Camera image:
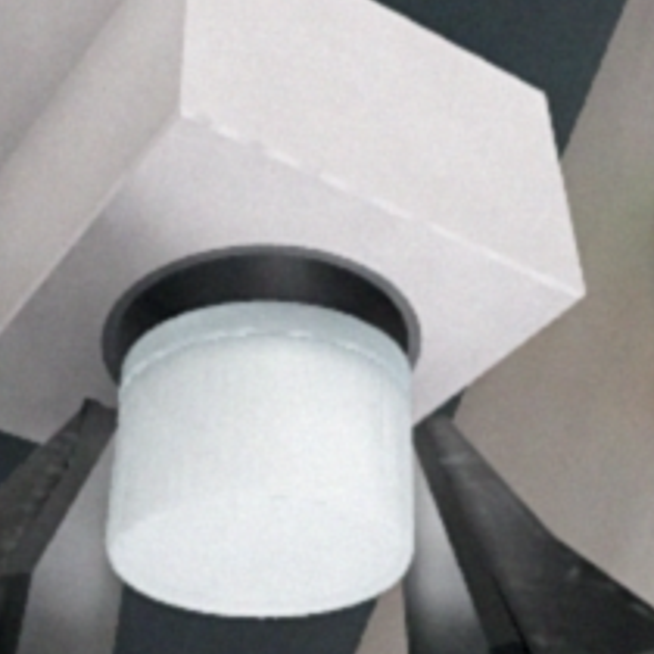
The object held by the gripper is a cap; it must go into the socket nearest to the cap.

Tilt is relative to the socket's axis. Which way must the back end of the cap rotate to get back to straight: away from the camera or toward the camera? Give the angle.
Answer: Toward the camera, 5°

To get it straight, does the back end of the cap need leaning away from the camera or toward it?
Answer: Toward the camera
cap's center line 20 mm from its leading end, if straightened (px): (265, 548)
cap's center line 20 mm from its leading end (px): (260, 555)
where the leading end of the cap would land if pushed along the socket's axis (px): (266, 360)
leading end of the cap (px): (266, 382)
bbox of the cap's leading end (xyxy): [121, 301, 410, 450]
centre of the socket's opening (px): (261, 350)

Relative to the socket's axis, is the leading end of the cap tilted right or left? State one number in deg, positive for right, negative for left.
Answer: 1

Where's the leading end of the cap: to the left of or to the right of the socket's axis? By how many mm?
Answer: right, 0.5 mm
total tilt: 5°
